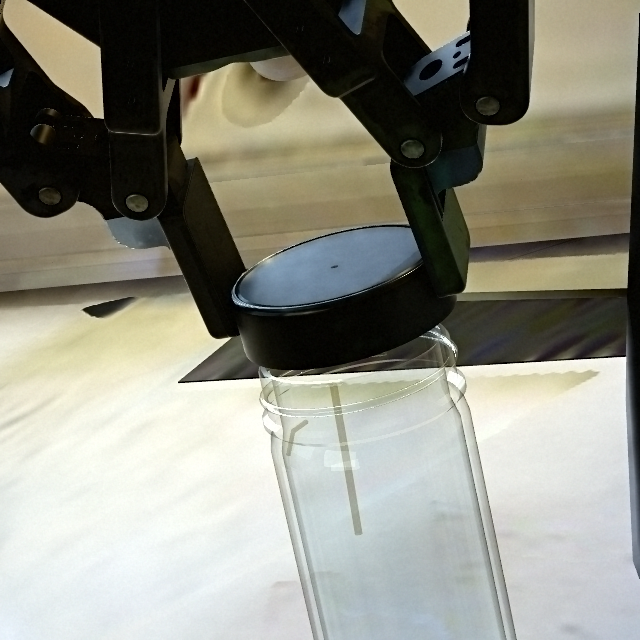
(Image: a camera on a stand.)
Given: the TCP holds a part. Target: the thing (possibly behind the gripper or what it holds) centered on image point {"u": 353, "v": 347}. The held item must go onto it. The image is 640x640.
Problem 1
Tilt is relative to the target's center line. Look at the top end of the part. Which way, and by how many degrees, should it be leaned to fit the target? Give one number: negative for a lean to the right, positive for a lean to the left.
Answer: -4°
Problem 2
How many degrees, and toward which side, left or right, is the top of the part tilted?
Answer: 4 degrees, left
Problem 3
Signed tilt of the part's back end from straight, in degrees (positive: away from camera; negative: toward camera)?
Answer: -2°
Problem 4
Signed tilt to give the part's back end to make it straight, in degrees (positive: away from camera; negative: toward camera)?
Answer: +2°
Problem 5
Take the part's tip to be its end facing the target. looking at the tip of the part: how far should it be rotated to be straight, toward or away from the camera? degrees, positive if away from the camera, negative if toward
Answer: -2°
